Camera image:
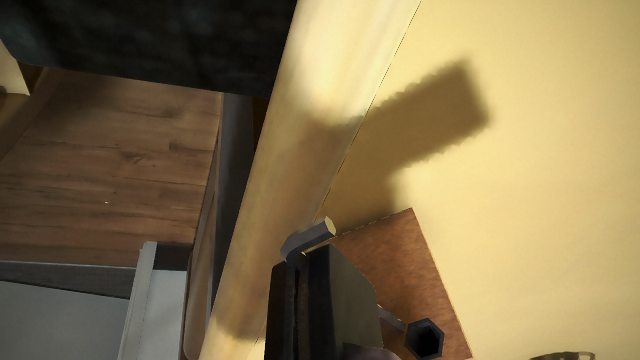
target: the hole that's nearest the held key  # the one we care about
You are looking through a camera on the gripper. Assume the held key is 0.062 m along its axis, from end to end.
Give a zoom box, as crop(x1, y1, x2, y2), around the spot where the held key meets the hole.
crop(350, 220, 490, 360)
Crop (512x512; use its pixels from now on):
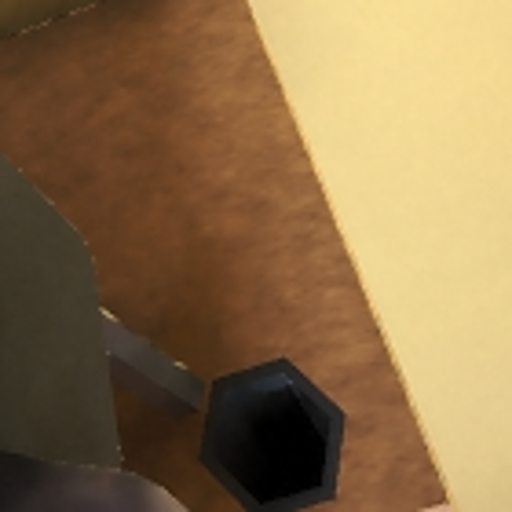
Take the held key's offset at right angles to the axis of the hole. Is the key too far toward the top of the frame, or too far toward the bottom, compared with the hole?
Too far toward the top
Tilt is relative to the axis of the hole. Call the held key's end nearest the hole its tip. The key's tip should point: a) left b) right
a
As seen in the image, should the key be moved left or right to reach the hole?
Right
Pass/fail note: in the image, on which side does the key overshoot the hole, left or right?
Left
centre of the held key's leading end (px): (182, 393)
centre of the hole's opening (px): (271, 437)
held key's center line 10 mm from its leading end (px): (131, 359)
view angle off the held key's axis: 27.4°
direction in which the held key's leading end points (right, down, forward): [0.54, 0.52, 0.66]
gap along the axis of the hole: 2 mm
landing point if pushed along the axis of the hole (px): (186, 399)
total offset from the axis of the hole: 8 mm
